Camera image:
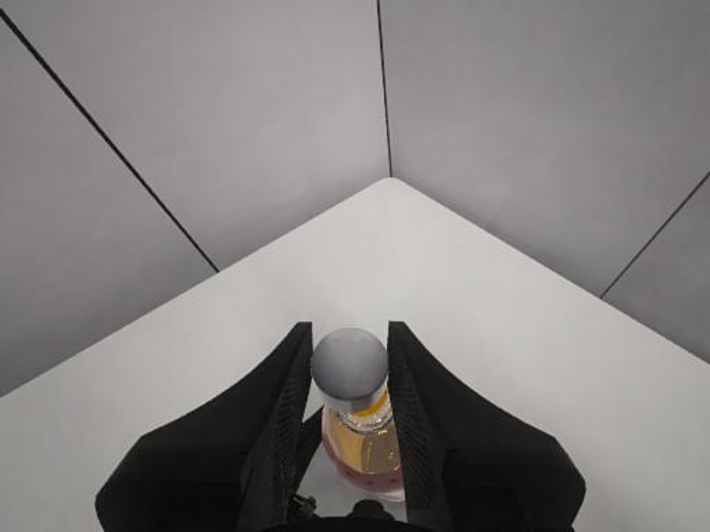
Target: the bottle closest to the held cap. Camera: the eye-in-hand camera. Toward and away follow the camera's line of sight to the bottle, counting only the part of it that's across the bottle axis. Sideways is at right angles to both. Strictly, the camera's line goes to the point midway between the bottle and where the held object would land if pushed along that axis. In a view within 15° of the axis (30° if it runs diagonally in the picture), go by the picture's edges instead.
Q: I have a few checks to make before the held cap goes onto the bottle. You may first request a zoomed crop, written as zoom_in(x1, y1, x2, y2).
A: zoom_in(280, 310, 420, 450)
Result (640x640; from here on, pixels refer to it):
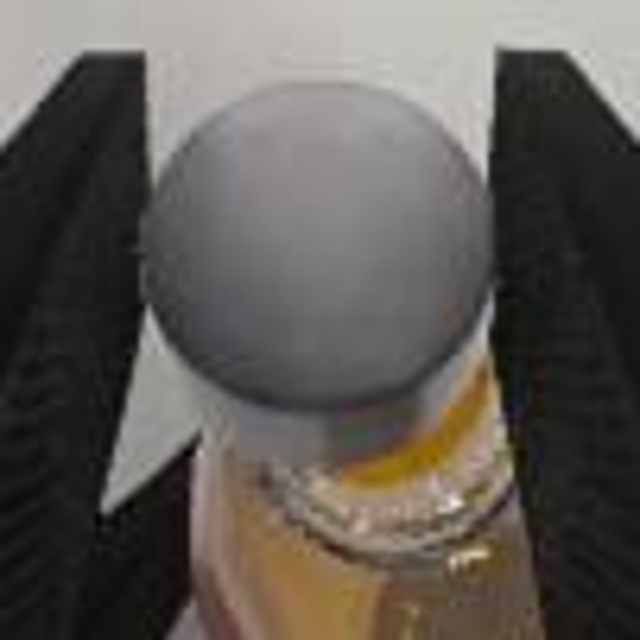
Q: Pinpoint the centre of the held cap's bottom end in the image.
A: [322, 295]
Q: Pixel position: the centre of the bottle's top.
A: [374, 349]
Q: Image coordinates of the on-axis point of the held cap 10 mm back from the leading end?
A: [319, 240]
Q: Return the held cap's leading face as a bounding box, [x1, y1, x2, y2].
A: [154, 148, 490, 472]
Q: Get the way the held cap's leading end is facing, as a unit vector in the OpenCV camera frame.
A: [0.01, 0.73, 0.69]
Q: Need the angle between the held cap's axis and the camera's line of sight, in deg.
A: 26.4°
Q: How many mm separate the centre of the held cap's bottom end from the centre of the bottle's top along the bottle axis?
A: 5.7 mm
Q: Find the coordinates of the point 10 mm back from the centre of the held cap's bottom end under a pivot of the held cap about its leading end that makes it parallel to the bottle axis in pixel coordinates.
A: [301, 254]
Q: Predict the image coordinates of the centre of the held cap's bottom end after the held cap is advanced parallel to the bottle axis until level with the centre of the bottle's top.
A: [332, 317]
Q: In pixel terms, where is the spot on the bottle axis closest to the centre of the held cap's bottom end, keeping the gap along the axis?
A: [364, 328]
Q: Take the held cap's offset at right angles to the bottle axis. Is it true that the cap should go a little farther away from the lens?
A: No
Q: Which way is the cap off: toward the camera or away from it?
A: Away from the camera, 4.4 mm.
